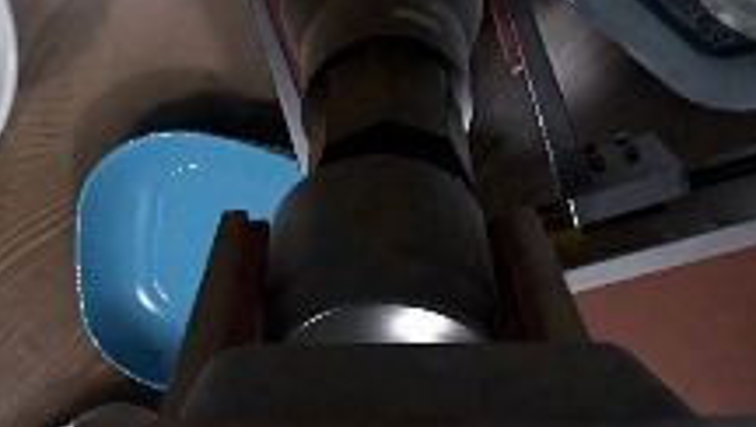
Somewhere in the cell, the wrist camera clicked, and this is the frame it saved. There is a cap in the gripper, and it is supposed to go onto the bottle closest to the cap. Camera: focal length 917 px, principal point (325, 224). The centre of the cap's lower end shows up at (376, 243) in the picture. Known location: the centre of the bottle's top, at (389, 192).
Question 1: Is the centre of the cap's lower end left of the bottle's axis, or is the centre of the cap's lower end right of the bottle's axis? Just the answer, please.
Left

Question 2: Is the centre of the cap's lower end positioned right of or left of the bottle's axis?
Left

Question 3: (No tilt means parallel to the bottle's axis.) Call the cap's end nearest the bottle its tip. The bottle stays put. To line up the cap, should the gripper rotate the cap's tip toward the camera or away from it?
Rotate the tip 3° away from the camera.

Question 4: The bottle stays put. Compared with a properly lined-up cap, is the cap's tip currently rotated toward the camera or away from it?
The tip is rotated 3° toward the camera.
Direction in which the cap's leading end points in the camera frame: [0.01, -0.63, 0.78]
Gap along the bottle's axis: 10.0 mm
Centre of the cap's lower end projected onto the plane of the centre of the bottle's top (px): (375, 203)
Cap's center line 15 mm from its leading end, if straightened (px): (378, 312)
